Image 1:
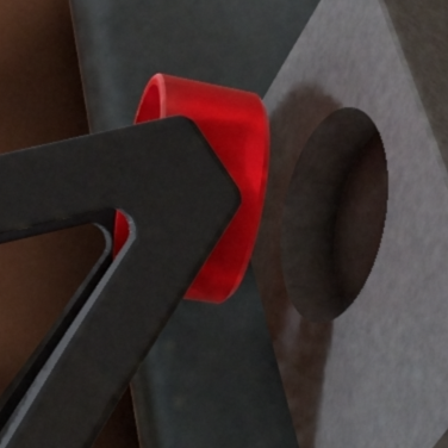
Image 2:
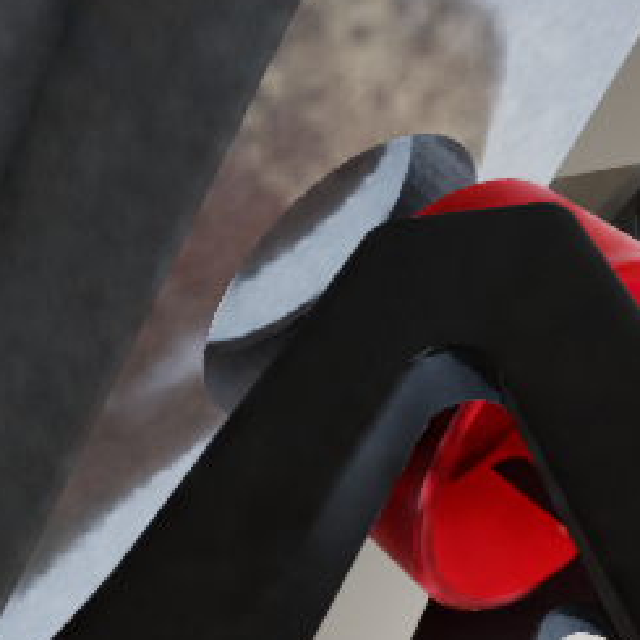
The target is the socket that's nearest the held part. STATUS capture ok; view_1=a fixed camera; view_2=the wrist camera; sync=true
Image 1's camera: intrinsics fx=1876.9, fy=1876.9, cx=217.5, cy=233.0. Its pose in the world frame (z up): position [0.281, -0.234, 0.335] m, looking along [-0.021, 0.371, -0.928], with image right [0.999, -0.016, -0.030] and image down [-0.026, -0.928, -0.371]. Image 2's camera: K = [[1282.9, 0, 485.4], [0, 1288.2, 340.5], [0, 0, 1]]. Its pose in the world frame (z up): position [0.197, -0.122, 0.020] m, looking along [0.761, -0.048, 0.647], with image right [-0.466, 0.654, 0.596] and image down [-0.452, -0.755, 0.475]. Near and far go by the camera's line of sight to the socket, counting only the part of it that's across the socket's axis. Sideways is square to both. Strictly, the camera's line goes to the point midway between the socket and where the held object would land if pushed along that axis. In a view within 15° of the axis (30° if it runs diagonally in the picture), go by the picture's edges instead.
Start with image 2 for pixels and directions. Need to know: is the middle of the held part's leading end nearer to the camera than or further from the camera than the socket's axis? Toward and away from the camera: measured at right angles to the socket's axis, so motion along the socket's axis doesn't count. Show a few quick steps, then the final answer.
Image 2: leading end at x=441, y=344, socket at x=349, y=283
Image 1: leading end at x=241, y=199, socket at x=331, y=214
Let g be the gap along the axis, d the offset away from image 2's camera, and s the offset downward in image 2
s ≈ -1.6 mm
In image 2 it looks 8.9 mm out along the axis: 0.88 g + 0.47 d = 8.9
In image 1 it looks 13.1 mm out along the axis: 0.88 g - 0.44 d - 0.16 s = 13.1
Solving: g = 12.4 mm, d = -4.3 mm
=> nearer

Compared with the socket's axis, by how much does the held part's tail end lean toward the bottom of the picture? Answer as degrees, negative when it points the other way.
-4

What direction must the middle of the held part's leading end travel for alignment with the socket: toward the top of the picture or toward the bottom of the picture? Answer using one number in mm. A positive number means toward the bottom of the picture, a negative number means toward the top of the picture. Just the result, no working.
1.6

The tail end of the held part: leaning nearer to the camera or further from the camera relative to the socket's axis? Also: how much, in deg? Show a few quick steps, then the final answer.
If it were straight, the held part would be seen about 67° from end-on
It's seen about 55° from end-on
Its tail end leans 67 - 55 = 12° nearer to the camera, so its leading end points further from the camera
=> nearer, 12°
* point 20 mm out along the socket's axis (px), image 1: x=206, y=192
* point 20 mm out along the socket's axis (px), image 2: x=505, y=429
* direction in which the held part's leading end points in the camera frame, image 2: [-0.67, -0.49, 0.55]
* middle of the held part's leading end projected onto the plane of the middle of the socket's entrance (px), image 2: x=343, y=253
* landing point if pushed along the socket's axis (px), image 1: x=317, y=212

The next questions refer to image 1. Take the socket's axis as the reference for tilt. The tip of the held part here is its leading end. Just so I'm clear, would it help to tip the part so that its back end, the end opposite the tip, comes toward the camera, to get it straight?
Yes

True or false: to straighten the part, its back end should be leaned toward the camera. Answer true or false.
true
